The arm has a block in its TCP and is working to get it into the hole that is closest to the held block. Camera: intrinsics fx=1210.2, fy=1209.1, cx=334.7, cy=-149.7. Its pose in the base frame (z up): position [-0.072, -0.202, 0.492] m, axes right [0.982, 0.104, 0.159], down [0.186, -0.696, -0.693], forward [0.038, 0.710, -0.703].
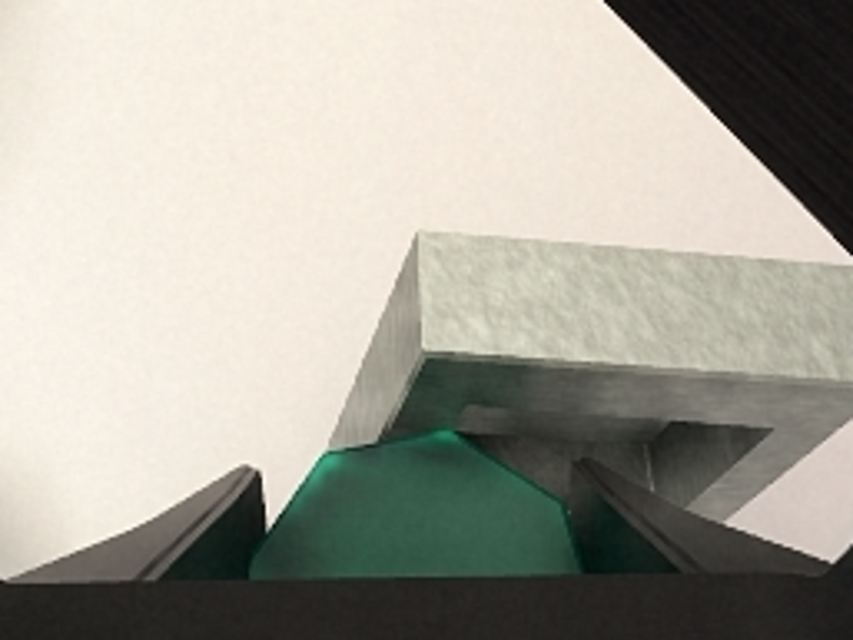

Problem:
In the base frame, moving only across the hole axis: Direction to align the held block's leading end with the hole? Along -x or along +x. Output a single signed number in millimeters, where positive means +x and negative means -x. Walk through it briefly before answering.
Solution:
Move right ≈ 23.7 mm, along [0.96, 0.09, 0.27]
Move to the far side ≈ 0.4 mm, along [0.27, 0.03, -0.96]
x: 23.7 × 0.96 + 0.4 × 0.27 = 22.9 mm
Answer: 22.9
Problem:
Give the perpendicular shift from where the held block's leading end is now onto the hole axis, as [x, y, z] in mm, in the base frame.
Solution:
[22.8, 2.2, 6.0]
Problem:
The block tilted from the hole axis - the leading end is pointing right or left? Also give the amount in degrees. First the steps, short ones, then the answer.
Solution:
Leading end at [395, 510]
10 mm back along its center line: [411, 593]
If it were straight, that would be at [397, 597]
The difference has a component of 14.0 px right
At about 7.99 px/mm, that's 14.0 / 7.99 = 1.8 mm
Its rear end leans asin(1.8 / 10) = 10° that way, so its leading end points left
Answer: Left, 10 degrees
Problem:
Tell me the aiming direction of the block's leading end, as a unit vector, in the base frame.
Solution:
[-0.23, 0.96, -0.15]
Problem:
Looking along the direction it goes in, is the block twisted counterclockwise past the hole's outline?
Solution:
Yes.
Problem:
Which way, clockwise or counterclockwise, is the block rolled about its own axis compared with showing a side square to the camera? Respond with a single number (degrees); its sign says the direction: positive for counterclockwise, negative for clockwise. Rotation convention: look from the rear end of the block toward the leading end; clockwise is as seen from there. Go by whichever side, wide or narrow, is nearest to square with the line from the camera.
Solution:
-1
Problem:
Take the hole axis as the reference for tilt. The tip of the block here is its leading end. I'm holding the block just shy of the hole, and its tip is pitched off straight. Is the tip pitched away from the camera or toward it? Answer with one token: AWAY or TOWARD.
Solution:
AWAY
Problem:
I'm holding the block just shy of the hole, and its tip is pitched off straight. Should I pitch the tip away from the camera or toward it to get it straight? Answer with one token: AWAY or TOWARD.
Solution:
TOWARD
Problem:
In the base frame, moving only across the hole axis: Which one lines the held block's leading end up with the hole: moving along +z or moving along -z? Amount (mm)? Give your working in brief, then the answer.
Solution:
Move right ≈ 23.7 mm, along [0.96, 0.09, 0.27]
Move to the far side ≈ 0.4 mm, along [0.27, 0.03, -0.96]
z: 23.7 × 0.27 + 0.4 × -0.96 = 6.0 mm
Answer: +z, 6.0 mm
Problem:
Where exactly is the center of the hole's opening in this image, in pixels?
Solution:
[574, 473]
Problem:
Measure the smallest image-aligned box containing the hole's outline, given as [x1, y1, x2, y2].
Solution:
[400, 405, 778, 528]
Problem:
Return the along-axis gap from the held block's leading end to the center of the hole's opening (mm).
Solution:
4.1 mm
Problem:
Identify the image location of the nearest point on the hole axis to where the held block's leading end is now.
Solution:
[578, 506]
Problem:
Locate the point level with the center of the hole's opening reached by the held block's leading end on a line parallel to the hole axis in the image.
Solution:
[395, 477]
